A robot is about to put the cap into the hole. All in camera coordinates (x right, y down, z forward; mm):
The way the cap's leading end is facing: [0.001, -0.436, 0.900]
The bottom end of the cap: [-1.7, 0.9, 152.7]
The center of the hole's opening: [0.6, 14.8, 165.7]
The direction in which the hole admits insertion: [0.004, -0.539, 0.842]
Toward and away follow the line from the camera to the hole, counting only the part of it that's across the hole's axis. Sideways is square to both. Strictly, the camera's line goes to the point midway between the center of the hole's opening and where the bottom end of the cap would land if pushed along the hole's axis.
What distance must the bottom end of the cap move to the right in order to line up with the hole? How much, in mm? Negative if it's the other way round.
+2.4

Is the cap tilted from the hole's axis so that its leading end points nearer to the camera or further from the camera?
further

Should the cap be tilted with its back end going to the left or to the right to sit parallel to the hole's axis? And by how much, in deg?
left, 0.1°

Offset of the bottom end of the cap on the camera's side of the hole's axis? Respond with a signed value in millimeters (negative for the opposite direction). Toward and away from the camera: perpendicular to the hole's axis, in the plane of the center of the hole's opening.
+18.7
